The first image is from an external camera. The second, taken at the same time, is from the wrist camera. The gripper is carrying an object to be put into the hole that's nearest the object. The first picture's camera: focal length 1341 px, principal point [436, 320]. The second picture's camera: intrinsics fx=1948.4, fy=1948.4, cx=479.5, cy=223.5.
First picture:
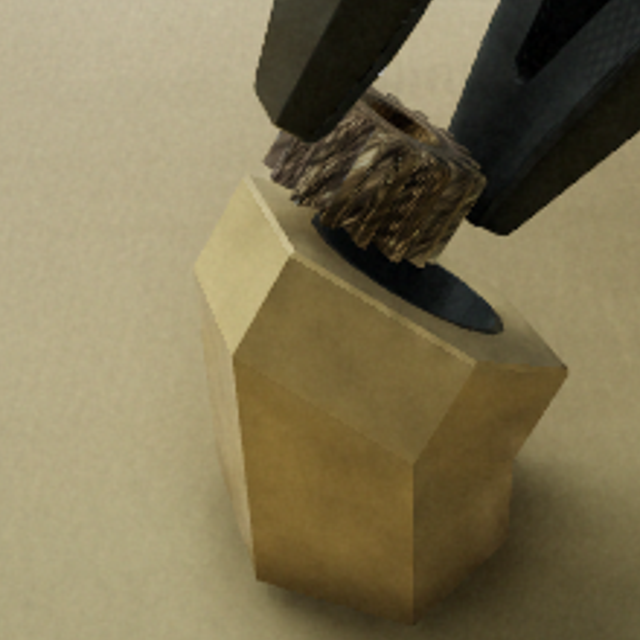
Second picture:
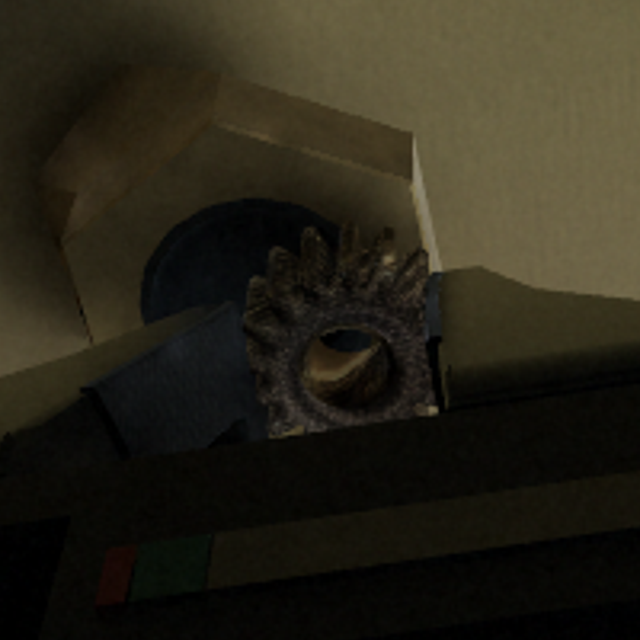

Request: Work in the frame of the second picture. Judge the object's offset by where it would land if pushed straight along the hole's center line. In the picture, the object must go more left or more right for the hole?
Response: More left
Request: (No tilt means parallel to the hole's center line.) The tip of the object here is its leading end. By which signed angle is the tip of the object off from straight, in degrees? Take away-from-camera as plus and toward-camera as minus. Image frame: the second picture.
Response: +4°
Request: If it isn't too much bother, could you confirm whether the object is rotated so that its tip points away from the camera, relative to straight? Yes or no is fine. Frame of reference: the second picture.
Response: Yes
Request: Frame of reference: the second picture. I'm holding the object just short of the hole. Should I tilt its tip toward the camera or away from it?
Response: Toward the camera.
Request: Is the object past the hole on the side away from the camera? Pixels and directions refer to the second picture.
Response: No
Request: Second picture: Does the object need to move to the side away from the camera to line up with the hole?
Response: Yes
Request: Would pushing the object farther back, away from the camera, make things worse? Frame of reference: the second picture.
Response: No
